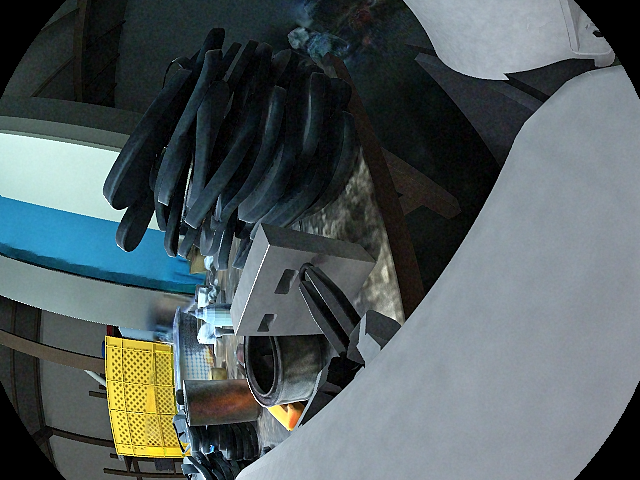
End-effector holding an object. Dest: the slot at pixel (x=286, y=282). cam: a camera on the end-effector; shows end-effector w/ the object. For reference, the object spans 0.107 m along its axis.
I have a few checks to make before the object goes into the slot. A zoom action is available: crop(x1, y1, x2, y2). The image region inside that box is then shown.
crop(220, 200, 380, 360)
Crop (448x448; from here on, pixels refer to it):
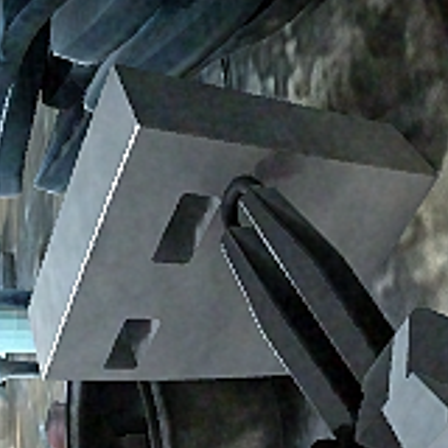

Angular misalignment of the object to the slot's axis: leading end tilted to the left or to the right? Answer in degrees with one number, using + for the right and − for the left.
-3

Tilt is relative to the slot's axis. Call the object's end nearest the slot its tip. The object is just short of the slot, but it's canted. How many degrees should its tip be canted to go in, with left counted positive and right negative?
-3°

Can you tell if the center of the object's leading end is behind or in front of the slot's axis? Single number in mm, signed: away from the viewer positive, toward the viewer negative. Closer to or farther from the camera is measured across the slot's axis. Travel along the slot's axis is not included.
-7.8

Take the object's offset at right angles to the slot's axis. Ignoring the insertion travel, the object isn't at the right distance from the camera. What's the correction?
Move it farther from the camera.
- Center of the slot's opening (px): [185, 230]
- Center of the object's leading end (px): [228, 187]
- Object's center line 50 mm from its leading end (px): [344, 357]
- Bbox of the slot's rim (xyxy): [150, 192, 222, 264]
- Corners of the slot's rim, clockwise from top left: [182, 192], [222, 197], [189, 264], [150, 262]
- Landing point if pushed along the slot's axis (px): [226, 183]
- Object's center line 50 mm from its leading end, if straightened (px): [328, 361]
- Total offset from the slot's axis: 15.3 mm
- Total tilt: 4°
